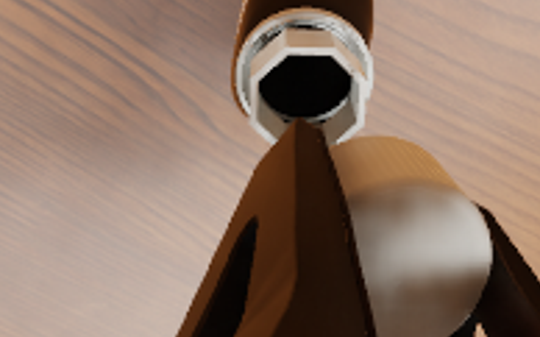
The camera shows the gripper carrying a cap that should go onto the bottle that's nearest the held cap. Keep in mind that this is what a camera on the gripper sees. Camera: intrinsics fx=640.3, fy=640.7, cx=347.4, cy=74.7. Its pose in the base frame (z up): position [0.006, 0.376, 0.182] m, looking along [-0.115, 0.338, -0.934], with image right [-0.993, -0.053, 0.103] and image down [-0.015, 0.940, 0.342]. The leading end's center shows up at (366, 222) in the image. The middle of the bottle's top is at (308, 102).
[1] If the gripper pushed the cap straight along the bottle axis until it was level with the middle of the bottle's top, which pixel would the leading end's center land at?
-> (348, 141)

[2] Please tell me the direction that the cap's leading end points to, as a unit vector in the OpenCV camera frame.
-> [-0.24, -0.26, 0.93]

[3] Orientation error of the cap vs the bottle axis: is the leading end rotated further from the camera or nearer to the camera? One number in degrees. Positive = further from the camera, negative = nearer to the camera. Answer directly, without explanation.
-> 3

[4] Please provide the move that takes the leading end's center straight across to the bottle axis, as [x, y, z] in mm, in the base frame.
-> [8.3, -8.4, 0.0]

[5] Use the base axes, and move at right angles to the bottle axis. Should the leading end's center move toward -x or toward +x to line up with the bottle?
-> +x

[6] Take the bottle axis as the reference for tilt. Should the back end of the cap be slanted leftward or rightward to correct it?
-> It should be slanted leftward.

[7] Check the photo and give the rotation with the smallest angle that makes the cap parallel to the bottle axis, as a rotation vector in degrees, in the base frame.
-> [-5, 8, 0]

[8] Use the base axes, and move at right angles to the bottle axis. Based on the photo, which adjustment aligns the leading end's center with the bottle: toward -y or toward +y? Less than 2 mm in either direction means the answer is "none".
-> -y

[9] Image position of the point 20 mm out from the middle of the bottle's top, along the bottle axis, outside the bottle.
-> (313, 148)

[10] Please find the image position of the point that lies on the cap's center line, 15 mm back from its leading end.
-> (395, 274)

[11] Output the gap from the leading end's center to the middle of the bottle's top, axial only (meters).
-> 0.0292 m

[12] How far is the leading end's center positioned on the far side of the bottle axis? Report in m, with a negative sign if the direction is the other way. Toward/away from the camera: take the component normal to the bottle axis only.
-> 0.0099

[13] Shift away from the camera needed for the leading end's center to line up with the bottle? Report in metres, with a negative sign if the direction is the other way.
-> -0.0099
